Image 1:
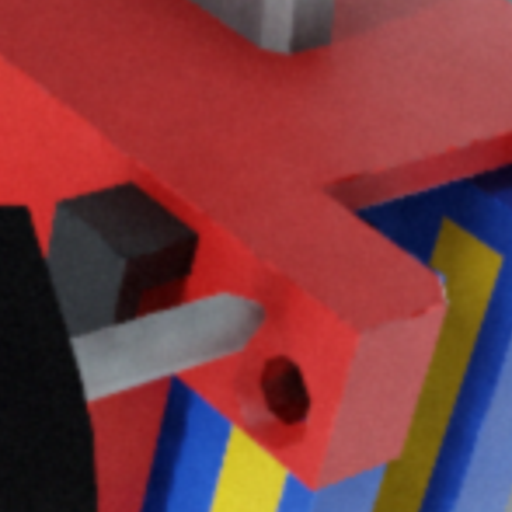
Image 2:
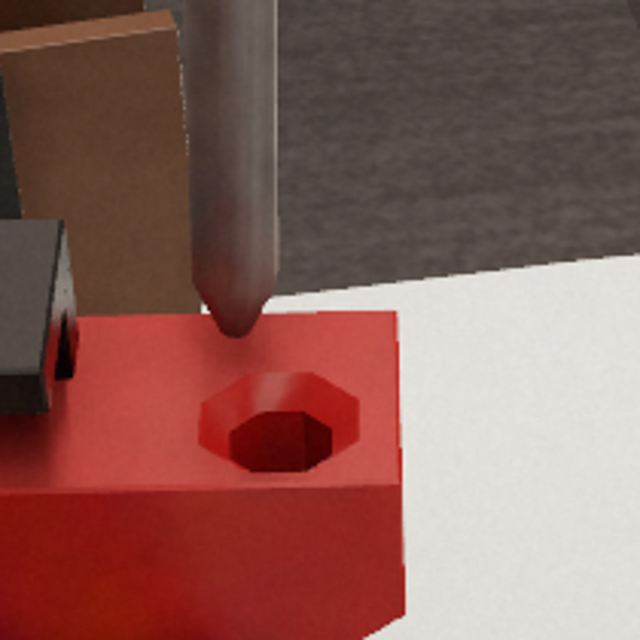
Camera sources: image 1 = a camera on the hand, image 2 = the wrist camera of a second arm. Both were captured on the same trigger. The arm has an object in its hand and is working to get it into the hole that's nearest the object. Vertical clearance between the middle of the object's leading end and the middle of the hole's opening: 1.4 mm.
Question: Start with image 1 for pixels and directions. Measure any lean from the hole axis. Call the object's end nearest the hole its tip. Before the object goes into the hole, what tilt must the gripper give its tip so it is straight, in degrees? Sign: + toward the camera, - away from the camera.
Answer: +4°

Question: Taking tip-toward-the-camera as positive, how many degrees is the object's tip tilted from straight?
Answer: -4 degrees

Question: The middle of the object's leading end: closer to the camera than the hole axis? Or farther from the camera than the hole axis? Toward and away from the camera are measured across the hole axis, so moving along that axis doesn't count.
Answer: closer

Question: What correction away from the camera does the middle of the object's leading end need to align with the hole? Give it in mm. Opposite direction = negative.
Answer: 4

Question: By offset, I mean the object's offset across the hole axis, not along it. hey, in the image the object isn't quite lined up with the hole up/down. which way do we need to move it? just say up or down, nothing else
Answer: down

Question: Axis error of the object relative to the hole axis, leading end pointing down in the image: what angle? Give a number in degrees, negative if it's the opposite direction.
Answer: 0

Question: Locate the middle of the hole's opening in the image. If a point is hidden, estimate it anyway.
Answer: (271, 395)

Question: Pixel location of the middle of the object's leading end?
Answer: (259, 312)

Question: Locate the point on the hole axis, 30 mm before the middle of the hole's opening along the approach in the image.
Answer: (46, 476)

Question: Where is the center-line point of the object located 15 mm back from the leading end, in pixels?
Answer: (154, 346)

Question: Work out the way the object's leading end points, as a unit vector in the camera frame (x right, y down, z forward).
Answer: [0.75, -0.25, 0.62]

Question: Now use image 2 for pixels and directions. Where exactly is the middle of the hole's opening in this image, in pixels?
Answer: (279, 421)

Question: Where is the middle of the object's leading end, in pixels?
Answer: (236, 332)

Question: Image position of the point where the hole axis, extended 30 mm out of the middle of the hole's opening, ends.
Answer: (253, 53)

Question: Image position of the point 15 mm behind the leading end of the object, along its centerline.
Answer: (232, 153)

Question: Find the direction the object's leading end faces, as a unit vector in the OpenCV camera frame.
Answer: [-0.05, 0.77, 0.63]

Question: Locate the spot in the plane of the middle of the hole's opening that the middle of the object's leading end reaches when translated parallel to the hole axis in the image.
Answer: (237, 347)

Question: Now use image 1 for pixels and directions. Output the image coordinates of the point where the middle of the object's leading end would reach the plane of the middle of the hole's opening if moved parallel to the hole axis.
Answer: (269, 309)

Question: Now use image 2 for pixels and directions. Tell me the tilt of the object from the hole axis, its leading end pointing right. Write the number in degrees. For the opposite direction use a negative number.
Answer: -3

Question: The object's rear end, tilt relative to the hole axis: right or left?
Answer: right

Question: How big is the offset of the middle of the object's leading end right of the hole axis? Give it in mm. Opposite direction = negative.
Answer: -3

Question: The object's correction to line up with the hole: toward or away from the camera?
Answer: Toward

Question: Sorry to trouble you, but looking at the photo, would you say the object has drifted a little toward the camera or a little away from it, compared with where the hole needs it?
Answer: away
